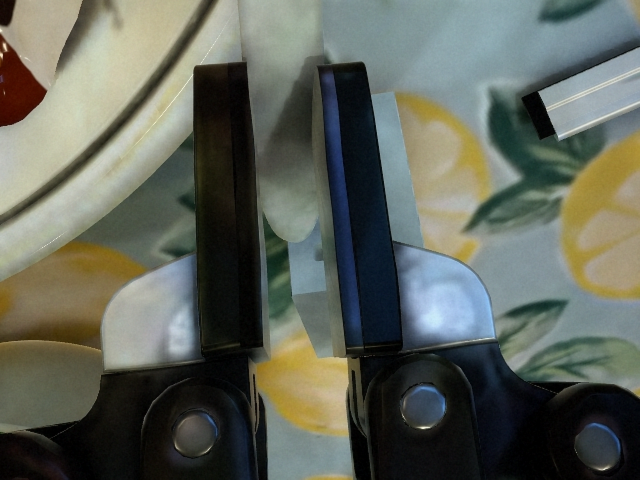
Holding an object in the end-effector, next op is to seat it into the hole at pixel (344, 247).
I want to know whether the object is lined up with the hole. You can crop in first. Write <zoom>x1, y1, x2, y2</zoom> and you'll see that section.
<zoom>160, 110, 390, 340</zoom>
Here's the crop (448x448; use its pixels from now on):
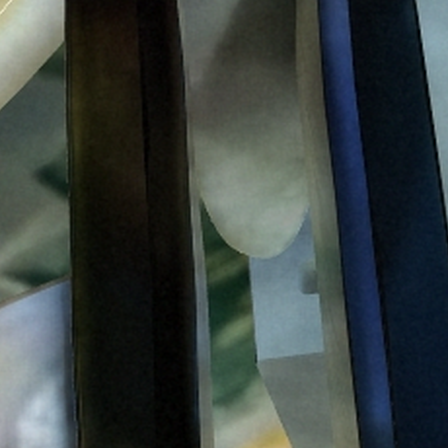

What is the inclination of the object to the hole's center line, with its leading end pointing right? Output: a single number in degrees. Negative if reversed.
-5.4

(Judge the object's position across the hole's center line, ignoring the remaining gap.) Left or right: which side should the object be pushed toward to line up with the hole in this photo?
right

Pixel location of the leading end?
(267, 253)

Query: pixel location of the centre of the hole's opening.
(360, 268)

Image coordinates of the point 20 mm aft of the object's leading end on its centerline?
(257, 159)

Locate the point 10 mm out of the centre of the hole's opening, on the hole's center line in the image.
(353, 229)

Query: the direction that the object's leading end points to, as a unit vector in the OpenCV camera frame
[0.01, 0.45, 0.89]

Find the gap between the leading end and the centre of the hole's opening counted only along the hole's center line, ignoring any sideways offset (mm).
6.5

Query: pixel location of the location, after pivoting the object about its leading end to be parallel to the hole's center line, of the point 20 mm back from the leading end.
(238, 162)

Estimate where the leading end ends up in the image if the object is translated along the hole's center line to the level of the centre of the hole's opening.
(275, 277)

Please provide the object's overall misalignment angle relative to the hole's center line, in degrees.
5.5
